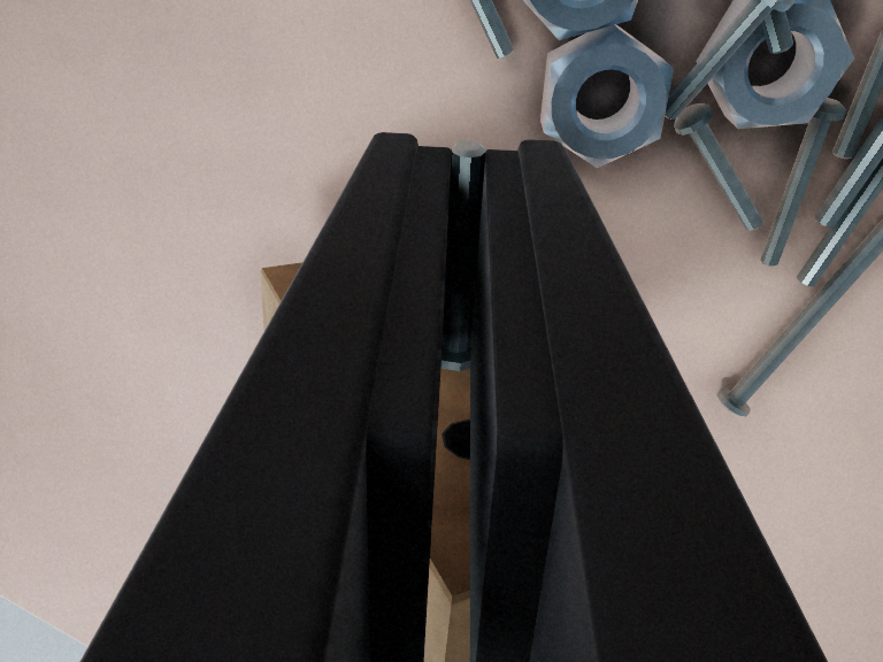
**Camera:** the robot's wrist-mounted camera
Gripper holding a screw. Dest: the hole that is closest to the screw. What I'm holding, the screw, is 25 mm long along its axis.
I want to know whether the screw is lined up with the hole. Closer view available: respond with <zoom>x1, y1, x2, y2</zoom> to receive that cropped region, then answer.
<zoom>260, 110, 730, 580</zoom>
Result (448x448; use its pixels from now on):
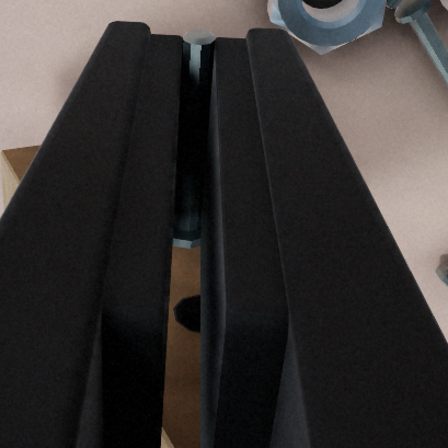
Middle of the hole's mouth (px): [203, 313]
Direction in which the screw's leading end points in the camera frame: [-0.03, 0.77, 0.63]
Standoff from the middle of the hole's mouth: 11.7 mm
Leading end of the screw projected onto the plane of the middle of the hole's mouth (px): [178, 320]
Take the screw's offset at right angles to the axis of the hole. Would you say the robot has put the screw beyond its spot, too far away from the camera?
No
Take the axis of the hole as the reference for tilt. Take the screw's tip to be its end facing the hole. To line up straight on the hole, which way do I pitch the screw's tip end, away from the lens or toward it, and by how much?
Toward the lens, 8.0°
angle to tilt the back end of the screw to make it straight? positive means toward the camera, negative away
-8.0°
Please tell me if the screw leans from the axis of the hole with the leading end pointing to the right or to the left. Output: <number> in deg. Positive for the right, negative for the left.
1.4
